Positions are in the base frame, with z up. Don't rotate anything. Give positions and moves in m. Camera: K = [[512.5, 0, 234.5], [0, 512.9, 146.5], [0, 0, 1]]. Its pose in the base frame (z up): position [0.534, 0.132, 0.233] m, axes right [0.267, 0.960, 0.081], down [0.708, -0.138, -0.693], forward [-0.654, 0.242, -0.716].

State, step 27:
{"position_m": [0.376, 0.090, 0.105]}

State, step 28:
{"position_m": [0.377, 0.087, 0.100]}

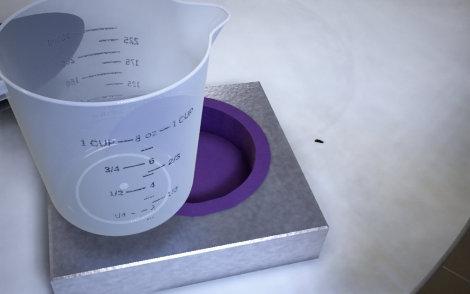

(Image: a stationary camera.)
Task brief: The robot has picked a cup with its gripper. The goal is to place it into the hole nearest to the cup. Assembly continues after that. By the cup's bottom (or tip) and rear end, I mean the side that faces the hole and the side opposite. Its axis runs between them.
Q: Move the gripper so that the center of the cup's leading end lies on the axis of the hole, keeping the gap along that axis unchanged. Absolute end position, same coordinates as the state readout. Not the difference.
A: [0.354, 0.125, 0.100]
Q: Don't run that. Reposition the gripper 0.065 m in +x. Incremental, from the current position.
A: [0.065, 0.000, 0.000]
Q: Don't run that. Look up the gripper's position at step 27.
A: [0.376, 0.090, 0.105]
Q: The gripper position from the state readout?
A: [0.377, 0.087, 0.100]
